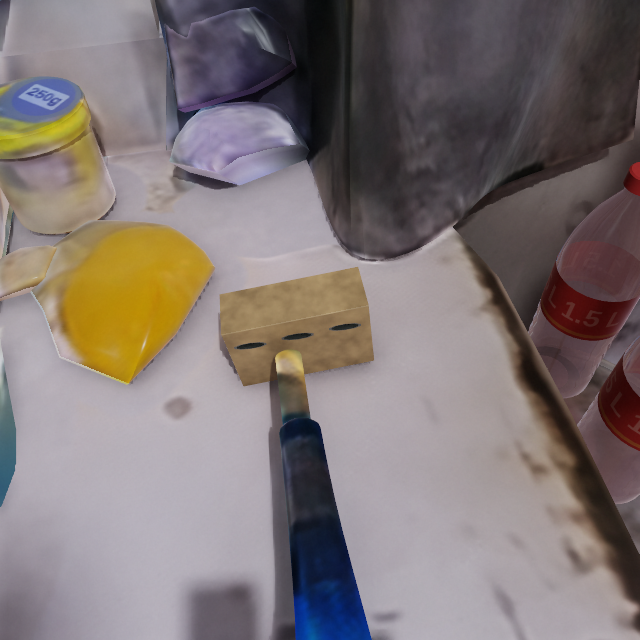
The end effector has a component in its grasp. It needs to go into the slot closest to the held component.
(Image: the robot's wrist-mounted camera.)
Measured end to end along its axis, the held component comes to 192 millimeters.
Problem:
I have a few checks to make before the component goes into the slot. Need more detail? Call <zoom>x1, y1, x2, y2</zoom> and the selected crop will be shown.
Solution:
<zoom>200, 300, 310, 410</zoom>
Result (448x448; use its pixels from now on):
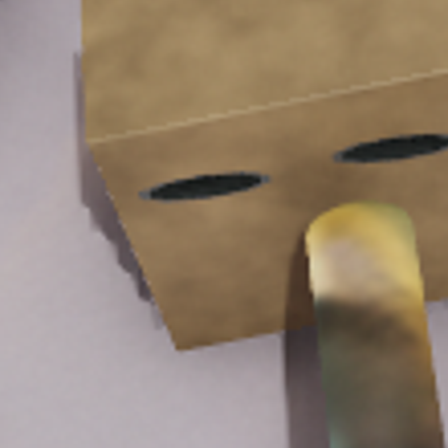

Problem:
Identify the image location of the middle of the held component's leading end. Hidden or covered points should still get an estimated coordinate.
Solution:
(355, 203)

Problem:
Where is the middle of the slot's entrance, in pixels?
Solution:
(397, 148)

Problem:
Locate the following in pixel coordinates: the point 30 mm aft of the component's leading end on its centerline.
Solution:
(380, 380)

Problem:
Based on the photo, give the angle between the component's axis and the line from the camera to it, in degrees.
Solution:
42.5°

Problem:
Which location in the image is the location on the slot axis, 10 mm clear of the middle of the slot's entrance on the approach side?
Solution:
(407, 211)

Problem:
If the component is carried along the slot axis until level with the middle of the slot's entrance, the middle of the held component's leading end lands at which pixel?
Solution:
(350, 165)

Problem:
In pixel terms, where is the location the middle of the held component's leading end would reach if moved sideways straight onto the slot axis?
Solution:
(403, 185)

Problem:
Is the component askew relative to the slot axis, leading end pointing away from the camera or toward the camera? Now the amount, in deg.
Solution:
away, 9.4°

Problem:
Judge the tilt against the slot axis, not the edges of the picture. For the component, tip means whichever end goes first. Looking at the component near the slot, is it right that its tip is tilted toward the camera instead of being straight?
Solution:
No

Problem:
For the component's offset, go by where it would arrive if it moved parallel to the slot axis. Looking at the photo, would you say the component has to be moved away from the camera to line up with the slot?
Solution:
No

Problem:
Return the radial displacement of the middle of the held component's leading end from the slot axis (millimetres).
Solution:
6.4 mm
